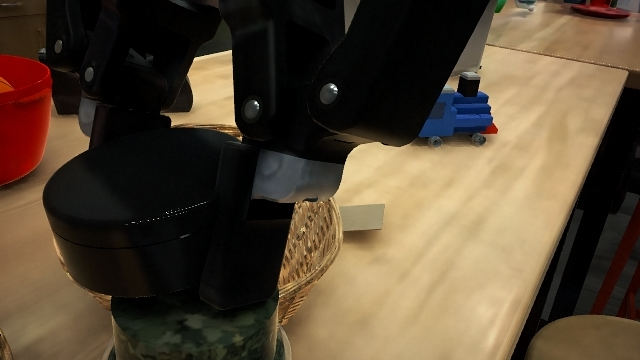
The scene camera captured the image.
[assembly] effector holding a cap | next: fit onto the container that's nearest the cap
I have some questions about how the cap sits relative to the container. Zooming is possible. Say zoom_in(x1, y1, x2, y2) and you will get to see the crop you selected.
zoom_in(0, 20, 340, 360)
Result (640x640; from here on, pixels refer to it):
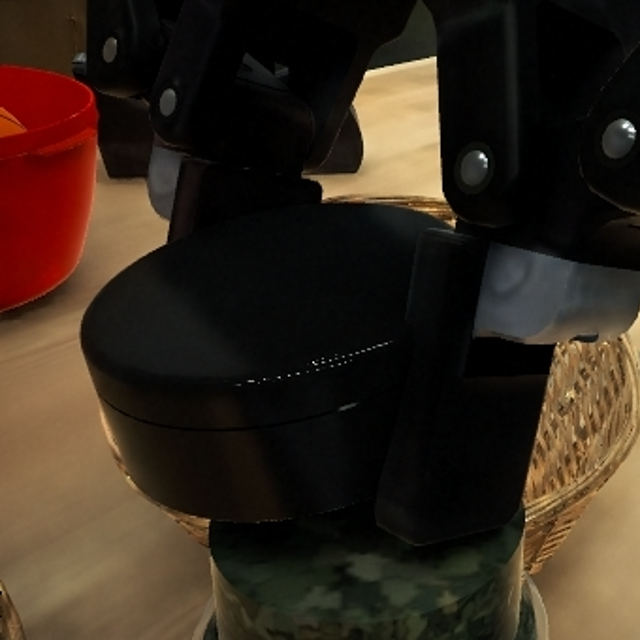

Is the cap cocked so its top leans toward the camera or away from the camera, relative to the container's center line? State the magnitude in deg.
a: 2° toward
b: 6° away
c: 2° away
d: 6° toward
a

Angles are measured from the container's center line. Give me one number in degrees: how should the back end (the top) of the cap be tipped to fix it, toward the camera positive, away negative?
-2°

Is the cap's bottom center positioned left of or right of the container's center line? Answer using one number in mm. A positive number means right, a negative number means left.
-7.1

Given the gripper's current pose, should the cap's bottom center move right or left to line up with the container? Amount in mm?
7.1 mm right

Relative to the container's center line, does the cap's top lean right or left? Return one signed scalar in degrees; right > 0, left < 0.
-9

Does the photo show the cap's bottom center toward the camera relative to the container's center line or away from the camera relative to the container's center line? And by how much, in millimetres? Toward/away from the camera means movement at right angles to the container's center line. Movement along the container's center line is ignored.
12.1 mm away

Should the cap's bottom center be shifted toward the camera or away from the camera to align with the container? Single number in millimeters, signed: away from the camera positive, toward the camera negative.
-12.1
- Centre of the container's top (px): (371, 513)
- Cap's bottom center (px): (314, 401)
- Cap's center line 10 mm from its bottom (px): (298, 339)
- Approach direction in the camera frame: [-0.08, 0.90, 0.43]
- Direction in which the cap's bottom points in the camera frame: [0.07, 0.87, 0.49]
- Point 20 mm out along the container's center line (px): (369, 384)
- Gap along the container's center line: 10.7 mm
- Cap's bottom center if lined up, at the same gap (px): (370, 446)
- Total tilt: 10°
